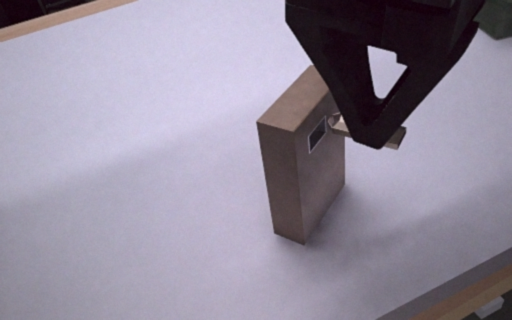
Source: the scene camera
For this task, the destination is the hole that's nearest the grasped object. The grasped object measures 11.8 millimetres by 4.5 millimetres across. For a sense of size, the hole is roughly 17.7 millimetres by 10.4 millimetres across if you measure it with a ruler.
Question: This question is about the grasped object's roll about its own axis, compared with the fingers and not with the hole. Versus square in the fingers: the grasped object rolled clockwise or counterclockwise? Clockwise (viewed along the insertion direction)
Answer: counterclockwise
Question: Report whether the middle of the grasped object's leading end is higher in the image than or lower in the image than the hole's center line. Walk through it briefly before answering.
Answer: Leading end at (330, 120), hole at (317, 134)
Gap along the axis ≈ 3.0 mm
Pushed straight in, it lands at (324, 119)
Its miss has a component of 16.2 px up in the image
Scale that way ≈ 1.97 px/mm
Offset = 16.2 / 1.97 = 8.2 mm
Final answer: higher
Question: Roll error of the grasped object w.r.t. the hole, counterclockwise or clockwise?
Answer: counterclockwise
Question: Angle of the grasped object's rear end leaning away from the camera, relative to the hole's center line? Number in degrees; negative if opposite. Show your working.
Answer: Leading end at (330, 120)
30 mm back along its center line: (386, 135)
If it were straight, that would be at (386, 135)
The difference has a component of 0.2 px towards the camera
At about 0.54 px/mm, that's 0.2 / 0.54 = 0.4 mm
Its rear end leans asin(0.4 / 30) = 1° that way, so its leading end points away from the camera
Final answer: -1
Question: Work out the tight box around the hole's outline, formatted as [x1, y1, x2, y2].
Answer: [308, 116, 325, 152]
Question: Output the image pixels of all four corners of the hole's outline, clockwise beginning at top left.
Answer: (325, 116), (325, 132), (310, 152), (308, 136)
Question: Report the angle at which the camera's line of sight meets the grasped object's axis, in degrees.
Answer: 68
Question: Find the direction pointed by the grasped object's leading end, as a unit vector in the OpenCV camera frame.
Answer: [-0.83, -0.27, 0.49]
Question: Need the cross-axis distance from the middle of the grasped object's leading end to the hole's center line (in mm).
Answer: 9.1
